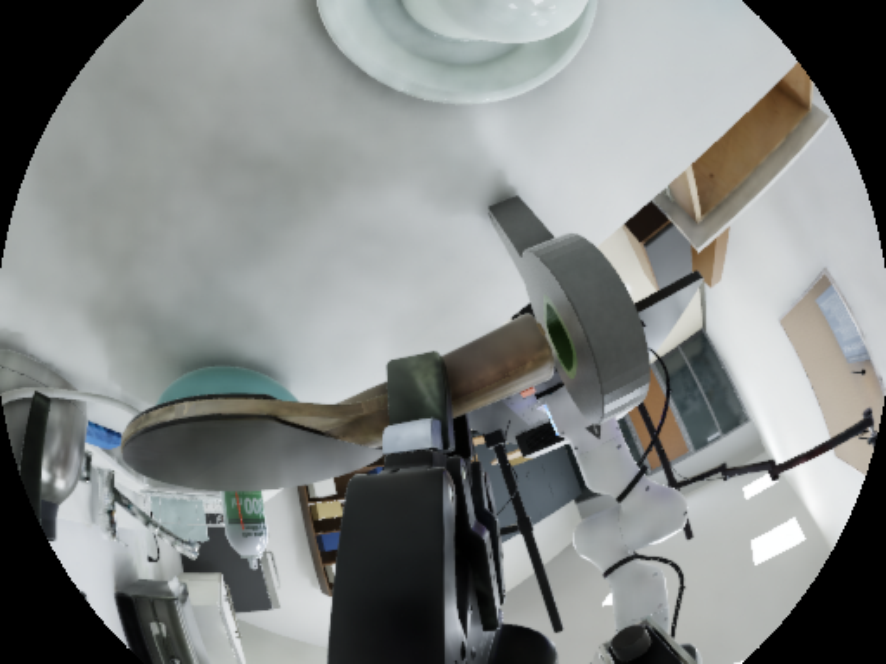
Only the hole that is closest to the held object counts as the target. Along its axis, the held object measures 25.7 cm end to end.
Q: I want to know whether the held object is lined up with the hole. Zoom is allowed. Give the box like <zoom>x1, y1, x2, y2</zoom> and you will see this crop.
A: <zoom>280, 170, 610, 500</zoom>
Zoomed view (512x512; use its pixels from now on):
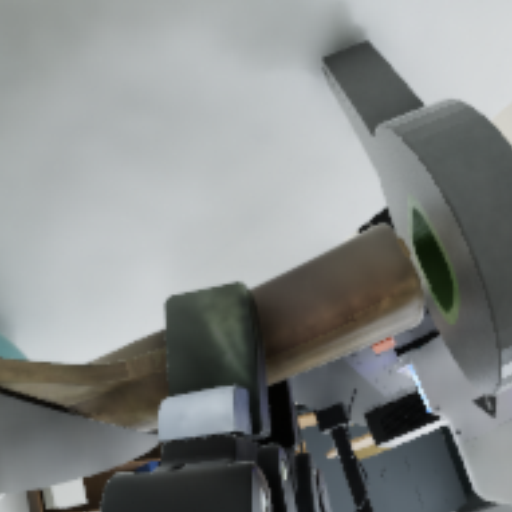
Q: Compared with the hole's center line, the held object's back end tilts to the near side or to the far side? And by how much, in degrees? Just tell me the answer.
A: 1.4 degrees to the near side
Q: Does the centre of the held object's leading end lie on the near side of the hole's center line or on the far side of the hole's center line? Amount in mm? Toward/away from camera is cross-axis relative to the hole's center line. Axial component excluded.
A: Hard to tell from this view: somewhere between 19.0 mm to the near side and 2.0 mm to the near side. A closer look or another angle would help.
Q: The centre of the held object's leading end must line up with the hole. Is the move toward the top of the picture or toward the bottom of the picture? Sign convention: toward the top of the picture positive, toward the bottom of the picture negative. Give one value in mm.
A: -0.1
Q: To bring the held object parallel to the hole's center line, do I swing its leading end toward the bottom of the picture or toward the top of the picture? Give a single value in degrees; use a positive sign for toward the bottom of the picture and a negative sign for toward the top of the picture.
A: 1.8
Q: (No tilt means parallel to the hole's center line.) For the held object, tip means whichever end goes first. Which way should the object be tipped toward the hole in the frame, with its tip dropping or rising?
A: dropping
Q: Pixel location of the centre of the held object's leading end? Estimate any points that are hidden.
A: (407, 272)
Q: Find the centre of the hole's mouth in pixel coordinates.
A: (431, 262)
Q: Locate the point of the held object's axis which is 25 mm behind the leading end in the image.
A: (324, 310)
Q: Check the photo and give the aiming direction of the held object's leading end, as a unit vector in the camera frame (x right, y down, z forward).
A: [0.91, -0.41, -0.10]
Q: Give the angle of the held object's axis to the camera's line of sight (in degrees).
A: 80.0
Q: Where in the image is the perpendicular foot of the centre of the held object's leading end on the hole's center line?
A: (404, 274)
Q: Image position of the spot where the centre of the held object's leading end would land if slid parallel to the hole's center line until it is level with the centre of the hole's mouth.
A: (434, 260)
